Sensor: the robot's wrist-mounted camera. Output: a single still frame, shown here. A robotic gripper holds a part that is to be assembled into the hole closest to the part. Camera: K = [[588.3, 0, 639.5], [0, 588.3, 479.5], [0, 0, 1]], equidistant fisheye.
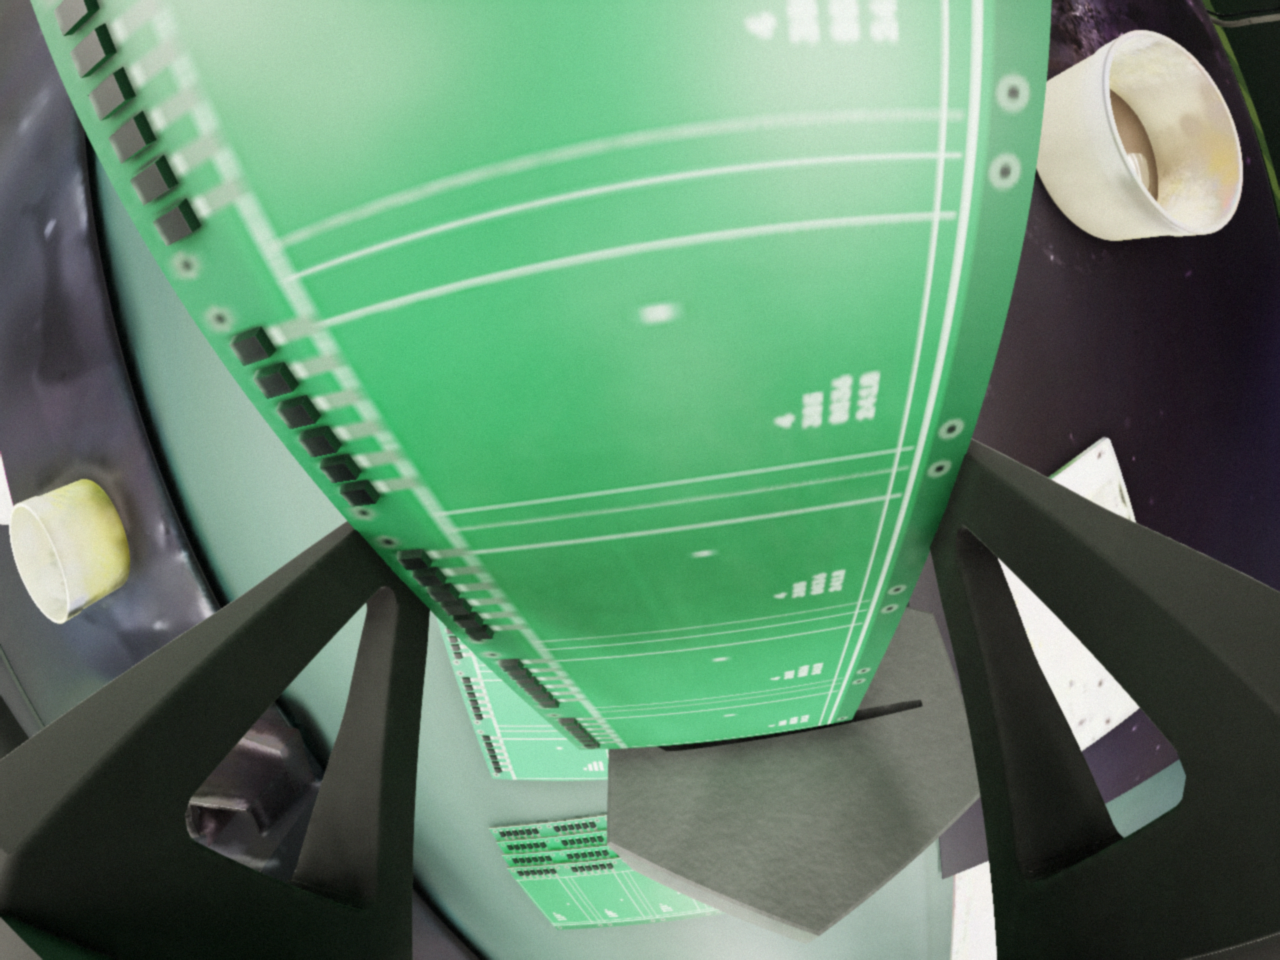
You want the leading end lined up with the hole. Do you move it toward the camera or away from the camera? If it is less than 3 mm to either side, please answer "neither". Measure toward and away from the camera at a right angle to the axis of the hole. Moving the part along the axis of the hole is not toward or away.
Away

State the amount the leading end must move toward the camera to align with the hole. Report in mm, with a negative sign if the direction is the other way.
-5.3

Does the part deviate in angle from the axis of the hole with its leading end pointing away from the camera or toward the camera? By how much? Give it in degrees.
Away, 9 degrees

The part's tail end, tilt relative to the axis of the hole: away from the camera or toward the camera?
Toward

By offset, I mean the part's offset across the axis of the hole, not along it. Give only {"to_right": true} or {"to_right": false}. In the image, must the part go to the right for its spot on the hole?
{"to_right": true}

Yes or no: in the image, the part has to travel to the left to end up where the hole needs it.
No
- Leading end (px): (714, 738)
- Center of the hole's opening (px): (790, 725)
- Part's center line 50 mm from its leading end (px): (699, 681)
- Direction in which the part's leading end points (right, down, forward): [0.18, 0.63, 0.76]
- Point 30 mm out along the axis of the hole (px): (795, 678)
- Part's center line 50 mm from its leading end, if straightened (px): (699, 650)
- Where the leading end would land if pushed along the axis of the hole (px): (715, 745)
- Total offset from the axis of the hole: 23.1 mm
